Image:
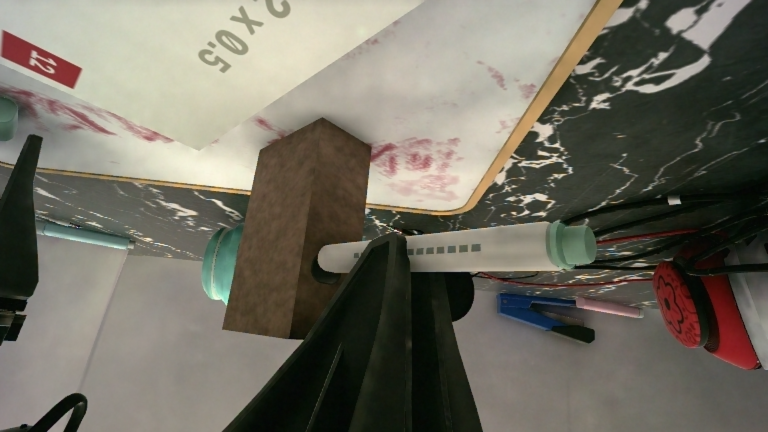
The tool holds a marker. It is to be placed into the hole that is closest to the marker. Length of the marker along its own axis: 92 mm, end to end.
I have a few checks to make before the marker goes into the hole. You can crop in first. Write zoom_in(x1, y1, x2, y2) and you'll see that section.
zoom_in(270, 200, 370, 300)
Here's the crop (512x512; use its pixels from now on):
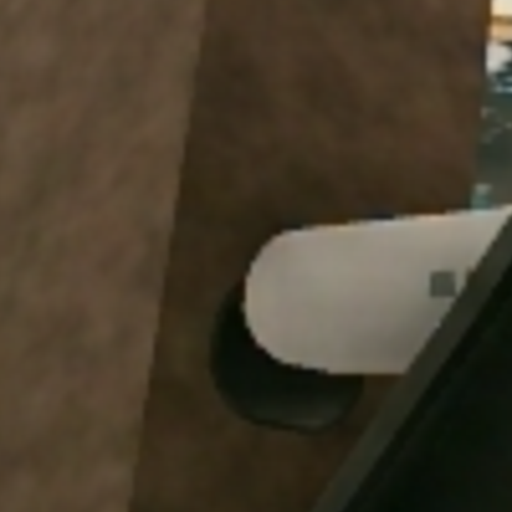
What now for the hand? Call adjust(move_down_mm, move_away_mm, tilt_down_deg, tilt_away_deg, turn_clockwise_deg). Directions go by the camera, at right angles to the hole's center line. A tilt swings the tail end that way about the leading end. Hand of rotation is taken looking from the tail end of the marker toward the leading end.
adjust(3.8, 2.5, -2, 5, 0)
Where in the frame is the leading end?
[310, 302]
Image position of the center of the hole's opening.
[291, 353]
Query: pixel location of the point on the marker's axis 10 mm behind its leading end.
[390, 298]
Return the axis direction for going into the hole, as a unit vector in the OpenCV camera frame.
[-0.74, 0.15, 0.65]
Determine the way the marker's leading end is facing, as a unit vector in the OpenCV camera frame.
[-0.69, 0.12, 0.71]
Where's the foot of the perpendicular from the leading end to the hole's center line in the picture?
[339, 349]
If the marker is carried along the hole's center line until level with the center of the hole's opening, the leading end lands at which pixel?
[262, 307]
